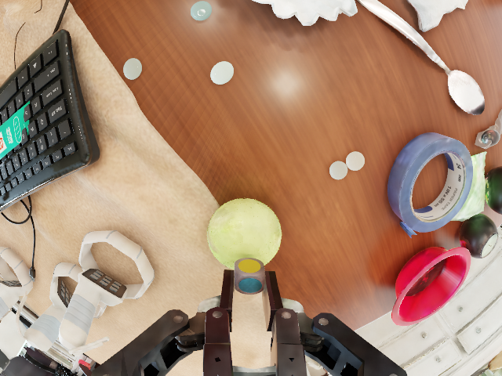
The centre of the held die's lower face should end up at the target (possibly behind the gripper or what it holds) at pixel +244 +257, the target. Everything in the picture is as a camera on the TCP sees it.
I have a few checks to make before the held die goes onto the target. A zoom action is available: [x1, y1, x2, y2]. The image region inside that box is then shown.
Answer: [200, 210, 300, 310]
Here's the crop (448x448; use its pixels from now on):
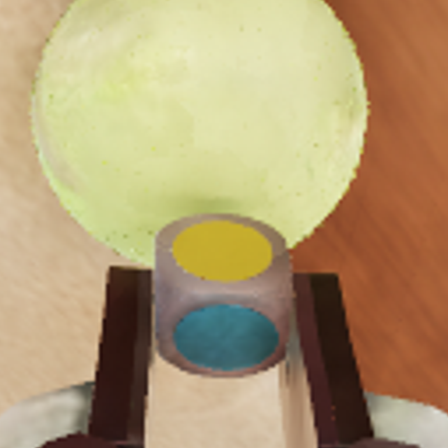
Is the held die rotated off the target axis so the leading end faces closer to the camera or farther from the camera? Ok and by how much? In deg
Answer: 0 degrees
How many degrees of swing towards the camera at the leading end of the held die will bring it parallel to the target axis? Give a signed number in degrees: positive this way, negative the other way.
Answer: 0
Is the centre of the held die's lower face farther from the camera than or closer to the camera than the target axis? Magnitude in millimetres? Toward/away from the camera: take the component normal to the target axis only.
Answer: 1.8 mm closer
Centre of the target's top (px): (199, 213)
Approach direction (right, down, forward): [-0.03, -0.37, 0.93]
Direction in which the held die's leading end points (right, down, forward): [-0.04, -0.37, 0.93]
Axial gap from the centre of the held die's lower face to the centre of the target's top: 13.4 mm
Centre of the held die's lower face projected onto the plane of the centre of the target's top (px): (215, 205)
